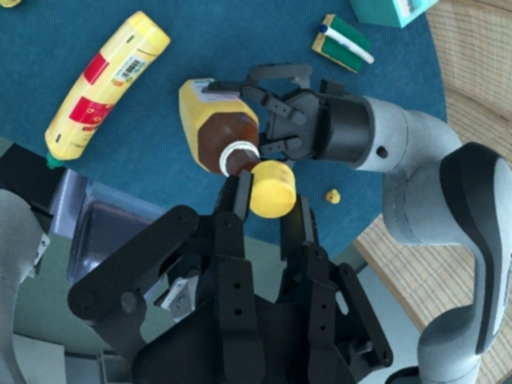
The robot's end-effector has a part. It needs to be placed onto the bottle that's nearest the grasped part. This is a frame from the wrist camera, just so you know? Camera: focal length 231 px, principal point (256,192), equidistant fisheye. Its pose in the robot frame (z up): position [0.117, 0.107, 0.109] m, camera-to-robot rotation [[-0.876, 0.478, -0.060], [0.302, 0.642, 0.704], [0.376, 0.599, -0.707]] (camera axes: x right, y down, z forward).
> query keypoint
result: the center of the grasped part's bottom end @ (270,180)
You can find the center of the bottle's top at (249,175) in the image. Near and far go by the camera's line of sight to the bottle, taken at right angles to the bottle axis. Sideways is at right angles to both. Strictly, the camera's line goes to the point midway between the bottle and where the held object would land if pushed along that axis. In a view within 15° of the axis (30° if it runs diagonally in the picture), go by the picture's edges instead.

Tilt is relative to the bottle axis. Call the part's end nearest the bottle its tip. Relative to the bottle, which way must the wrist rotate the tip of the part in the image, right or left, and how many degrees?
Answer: Left, 22 degrees
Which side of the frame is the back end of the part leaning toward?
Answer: Left
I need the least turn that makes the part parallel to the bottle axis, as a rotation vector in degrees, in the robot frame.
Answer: [-10, -24, 0]
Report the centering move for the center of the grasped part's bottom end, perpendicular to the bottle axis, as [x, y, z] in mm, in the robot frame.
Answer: [9.6, -1.5, 0.0]
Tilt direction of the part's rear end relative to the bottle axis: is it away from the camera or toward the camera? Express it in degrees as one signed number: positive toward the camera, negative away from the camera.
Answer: 14
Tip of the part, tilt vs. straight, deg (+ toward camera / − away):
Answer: -14°
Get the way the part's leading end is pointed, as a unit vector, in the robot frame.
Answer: [-0.41, 0.17, -0.90]
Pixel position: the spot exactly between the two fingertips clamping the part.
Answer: (267,200)
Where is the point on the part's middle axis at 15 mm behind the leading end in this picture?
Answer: (270,195)
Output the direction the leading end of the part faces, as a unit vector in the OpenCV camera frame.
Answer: [0.07, -0.63, 0.78]
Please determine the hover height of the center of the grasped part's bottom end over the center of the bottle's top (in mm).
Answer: 12.2 mm
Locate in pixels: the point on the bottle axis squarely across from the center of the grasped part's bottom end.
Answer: (256,186)
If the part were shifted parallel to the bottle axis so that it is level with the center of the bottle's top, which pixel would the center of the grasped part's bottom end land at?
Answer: (263,170)
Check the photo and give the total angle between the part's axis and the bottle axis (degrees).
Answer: 26°
